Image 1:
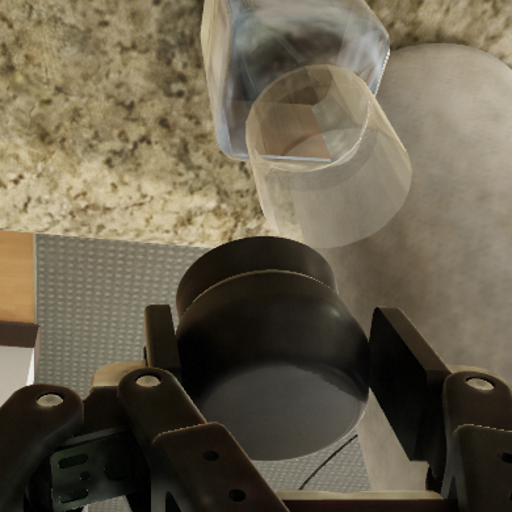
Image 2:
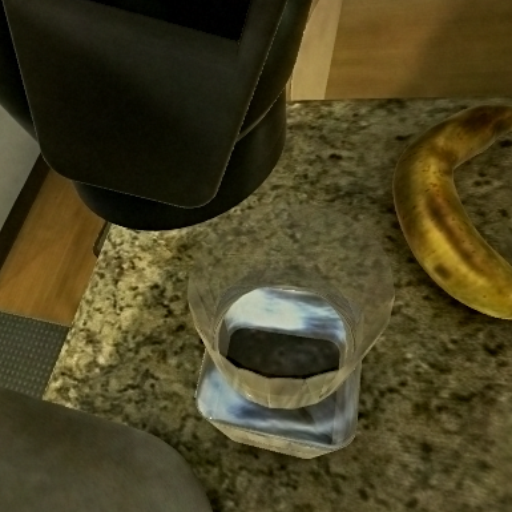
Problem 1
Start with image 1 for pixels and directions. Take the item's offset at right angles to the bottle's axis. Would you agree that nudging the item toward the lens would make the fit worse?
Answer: No

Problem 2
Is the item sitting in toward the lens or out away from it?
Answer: out

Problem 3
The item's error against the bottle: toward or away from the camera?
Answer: Away

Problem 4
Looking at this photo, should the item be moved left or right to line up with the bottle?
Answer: It should be moved right.
